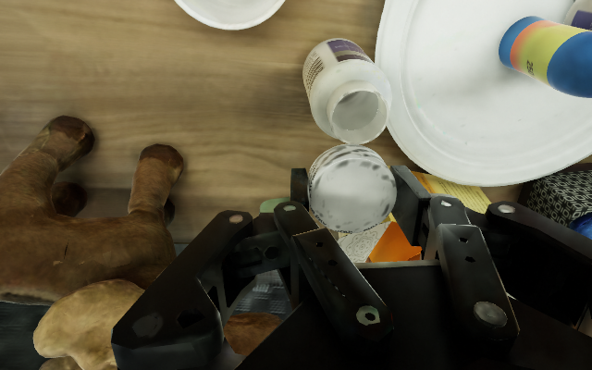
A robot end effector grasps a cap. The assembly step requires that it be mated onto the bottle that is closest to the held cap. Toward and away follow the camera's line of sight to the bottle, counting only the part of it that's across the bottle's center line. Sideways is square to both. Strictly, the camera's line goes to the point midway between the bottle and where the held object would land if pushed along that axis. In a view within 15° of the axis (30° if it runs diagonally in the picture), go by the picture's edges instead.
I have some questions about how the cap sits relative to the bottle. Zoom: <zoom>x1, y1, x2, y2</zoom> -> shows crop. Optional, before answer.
<zoom>220, 40, 420, 240</zoom>
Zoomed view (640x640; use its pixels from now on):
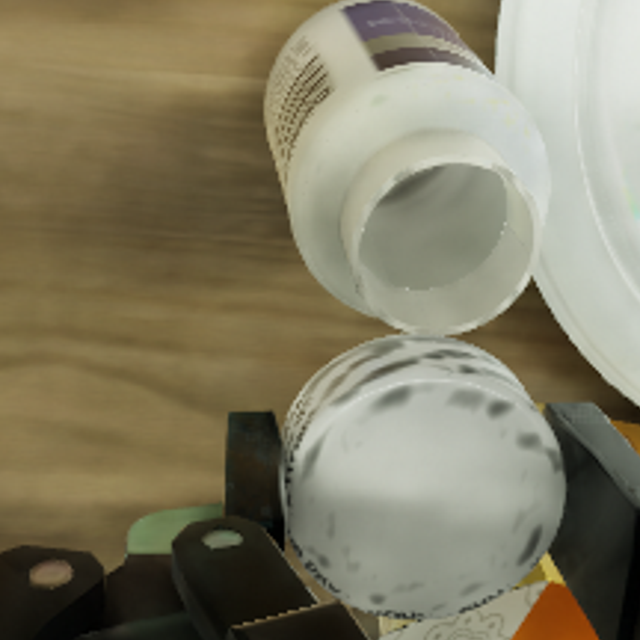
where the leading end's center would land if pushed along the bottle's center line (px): (377, 364)
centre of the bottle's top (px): (446, 250)
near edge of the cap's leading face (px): (356, 341)
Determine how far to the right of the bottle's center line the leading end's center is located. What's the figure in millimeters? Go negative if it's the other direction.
-18
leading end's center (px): (407, 451)
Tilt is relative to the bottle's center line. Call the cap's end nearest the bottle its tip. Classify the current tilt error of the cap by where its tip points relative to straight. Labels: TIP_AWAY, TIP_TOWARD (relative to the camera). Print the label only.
TIP_AWAY
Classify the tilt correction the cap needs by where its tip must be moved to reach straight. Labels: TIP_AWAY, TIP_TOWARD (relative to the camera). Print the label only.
TIP_TOWARD
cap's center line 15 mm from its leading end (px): (423, 496)
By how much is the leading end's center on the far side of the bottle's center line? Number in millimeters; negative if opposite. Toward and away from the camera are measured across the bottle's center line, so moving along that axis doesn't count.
14
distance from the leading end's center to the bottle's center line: 23 mm
